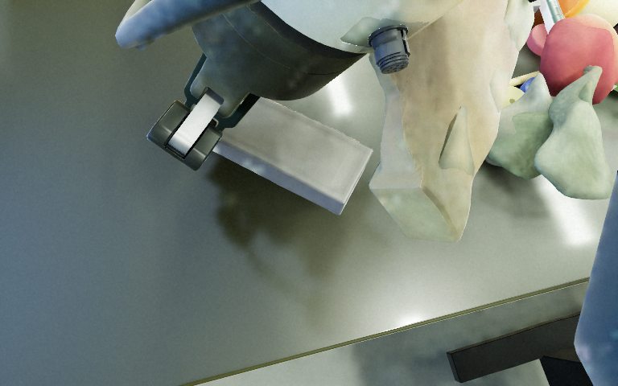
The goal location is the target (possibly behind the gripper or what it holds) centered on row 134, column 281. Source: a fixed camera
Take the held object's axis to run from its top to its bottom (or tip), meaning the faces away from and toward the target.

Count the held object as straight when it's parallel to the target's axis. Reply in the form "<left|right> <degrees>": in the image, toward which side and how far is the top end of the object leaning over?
left 2

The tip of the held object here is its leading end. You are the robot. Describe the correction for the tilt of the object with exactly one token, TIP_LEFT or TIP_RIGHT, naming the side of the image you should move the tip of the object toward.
TIP_LEFT

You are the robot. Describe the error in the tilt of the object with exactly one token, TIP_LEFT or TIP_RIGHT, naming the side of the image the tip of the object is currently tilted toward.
TIP_RIGHT

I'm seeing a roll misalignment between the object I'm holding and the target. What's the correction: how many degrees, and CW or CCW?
3° CCW

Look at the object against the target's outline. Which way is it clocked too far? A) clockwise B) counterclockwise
A

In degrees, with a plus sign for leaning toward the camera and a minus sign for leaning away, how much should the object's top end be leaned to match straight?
+4°

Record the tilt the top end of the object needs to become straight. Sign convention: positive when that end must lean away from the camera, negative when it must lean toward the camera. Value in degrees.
-4°

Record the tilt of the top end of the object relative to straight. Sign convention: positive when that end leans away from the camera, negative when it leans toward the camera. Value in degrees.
4°

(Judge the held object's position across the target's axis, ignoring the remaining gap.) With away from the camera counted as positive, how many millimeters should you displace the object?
22.4 mm

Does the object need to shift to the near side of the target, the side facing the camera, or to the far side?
far

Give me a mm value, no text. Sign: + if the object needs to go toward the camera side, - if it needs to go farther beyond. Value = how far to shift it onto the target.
-22.4

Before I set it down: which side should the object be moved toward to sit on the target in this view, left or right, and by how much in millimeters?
Right, 2.4 millimeters

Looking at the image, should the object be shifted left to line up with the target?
No

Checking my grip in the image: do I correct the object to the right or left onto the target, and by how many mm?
Right, 2.4 mm
